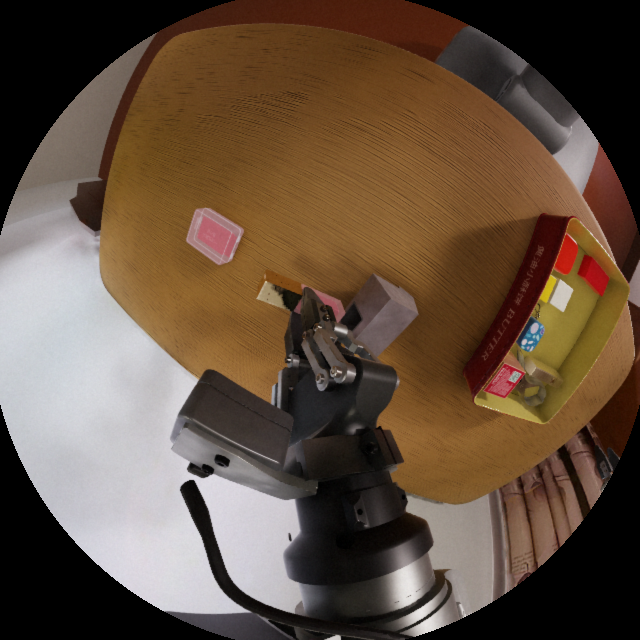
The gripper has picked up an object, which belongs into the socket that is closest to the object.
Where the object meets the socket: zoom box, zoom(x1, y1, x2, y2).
zoom(270, 250, 380, 360)
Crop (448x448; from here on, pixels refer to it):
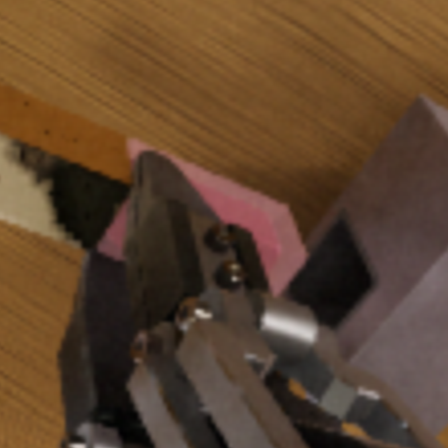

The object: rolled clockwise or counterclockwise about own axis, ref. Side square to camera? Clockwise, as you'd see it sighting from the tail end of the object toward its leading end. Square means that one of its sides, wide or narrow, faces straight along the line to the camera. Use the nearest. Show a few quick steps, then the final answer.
Across its leading end, its midline runs from [254, 288] to [299, 230]
Square to the camera, that would run from [261, 297] to [291, 222]
So it's rolled about 30° clockwise
So: Clockwise

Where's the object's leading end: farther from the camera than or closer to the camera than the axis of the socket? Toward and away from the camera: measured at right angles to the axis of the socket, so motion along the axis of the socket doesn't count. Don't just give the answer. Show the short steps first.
Leading end at [276, 260], socket at [327, 283]
Gap along the axis ≈ 9.4 mm
Pushed straight in, it lands at [306, 271]
Its miss has a component of 23.8 px farther from the camera
Scale that way ≈ 2.28 px/mm
Offset = 23.8 / 2.28 = 10.4 mm
So: Farther

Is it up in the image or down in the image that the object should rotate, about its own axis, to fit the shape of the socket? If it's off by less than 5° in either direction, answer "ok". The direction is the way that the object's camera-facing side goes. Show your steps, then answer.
Across its leading end, its midline runs from [254, 288] to [299, 230]
Matched to the socket, that would run from [254, 288] to [299, 230]
So it's rolled about 0°
So: ok

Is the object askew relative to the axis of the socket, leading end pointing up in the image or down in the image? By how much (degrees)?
Down, 1°

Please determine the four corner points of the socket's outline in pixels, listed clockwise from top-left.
[342, 215], [374, 283], [312, 354], [287, 284]

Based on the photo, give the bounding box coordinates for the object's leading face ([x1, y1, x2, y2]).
[246, 205, 310, 317]

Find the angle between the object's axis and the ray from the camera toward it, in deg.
60°

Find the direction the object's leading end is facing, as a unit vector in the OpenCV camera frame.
[0.84, 0.31, 0.45]

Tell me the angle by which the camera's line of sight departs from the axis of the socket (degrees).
56°

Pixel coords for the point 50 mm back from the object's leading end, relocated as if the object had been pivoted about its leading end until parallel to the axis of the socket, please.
[92, 189]

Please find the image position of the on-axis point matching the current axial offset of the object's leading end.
[296, 271]
